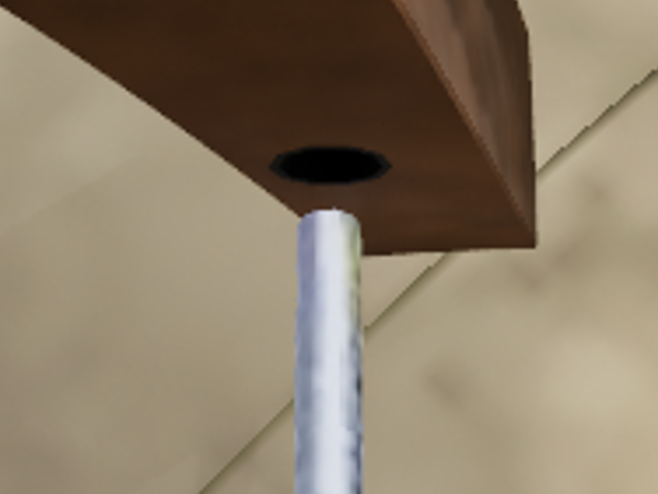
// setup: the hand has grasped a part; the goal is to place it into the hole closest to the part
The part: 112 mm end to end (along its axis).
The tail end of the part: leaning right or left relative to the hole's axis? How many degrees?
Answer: 0°
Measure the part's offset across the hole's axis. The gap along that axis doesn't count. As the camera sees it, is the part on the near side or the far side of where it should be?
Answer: the far side
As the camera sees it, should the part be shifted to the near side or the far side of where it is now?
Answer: the near side
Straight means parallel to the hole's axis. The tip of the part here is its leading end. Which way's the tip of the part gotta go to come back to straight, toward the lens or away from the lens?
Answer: Toward
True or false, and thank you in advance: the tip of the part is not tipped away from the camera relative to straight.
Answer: False
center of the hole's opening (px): [330, 166]
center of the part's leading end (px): [328, 221]
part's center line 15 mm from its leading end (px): [328, 360]
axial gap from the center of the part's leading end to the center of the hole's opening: 3.1 mm
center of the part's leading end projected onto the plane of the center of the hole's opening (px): [328, 192]
